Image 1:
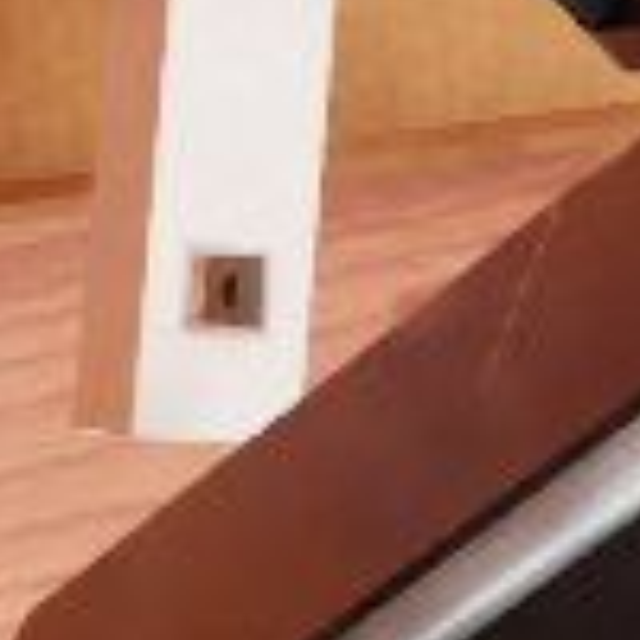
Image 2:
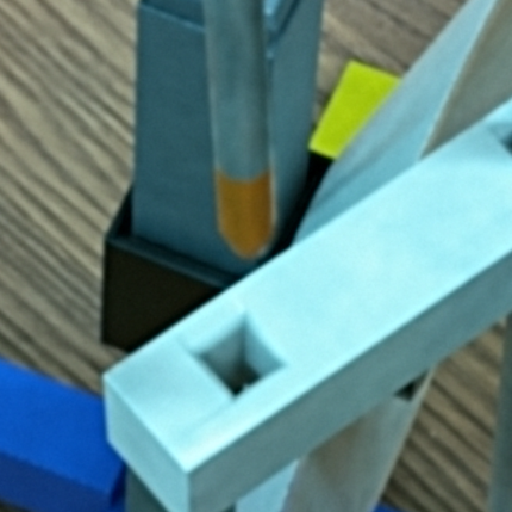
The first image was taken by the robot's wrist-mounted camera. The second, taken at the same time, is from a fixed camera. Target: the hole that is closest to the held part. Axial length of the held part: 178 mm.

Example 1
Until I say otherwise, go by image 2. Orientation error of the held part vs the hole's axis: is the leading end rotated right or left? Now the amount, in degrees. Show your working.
Leading end at [248, 249]
20 mm back along its center line: [241, 117]
If it were straight, that would be at [249, 140]
The difference has a component of 8.3 px left
At about 11.21 px/mm, that's 8.3 / 11.21 = 0.7 mm
Its back end leans asin(0.7 / 20) = 2° that way, so its leading end points right
Final answer: Right, 2 degrees
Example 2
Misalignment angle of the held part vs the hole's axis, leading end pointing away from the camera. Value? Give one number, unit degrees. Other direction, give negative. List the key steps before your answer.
Leading end at [248, 249]
20 mm back along its center line: [241, 117]
If it were straight, that would be at [249, 140]
The difference has a component of 23.9 px away from the camera
At about 9.71 px/mm, that's 23.9 / 9.71 = 2.5 mm
Its back end leans asin(2.5 / 20) = 7° that way, so its leading end points toward the camera
Final answer: -7
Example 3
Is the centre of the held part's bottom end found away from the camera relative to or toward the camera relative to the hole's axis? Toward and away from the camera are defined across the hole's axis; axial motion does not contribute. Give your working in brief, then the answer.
Image 2: leading end at [248, 249], hole at [239, 357]
Image 1: leading end at [408, 315], hole at [226, 288]
Let g be the gap along the axis, d the offset away from image 2's camera, and s the offset to the right in image 2
s ≈ 0.8 mm
In image 2 it looks 10.1 mm out along the axis: 0.46 g + 0.89 d = 10.1
In image 1 it looks 13.3 mm out along the axis: 0.38 g - 0.72 d + 0.58 s = 13.3
Solving: g = 27.9 mm, d = -3.1 mm
Final answer: Toward
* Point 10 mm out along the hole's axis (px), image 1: [276, 291]
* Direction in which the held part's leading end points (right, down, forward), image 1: [-0.47, 0.09, 0.88]
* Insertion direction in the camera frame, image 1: [-0.57, 0.03, 0.82]
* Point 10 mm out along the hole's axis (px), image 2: [239, 309]
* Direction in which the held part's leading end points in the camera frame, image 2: [0.04, 0.56, 0.83]
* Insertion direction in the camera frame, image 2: [0.00, 0.45, 0.89]
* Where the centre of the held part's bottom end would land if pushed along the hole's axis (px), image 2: [248, 385]
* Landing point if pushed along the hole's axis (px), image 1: [260, 306]
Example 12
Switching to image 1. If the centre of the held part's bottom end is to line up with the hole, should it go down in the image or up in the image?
Up
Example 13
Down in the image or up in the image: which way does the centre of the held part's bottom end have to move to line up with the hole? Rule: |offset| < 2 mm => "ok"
ok
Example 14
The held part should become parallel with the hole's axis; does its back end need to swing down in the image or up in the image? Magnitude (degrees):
Down, 3 degrees
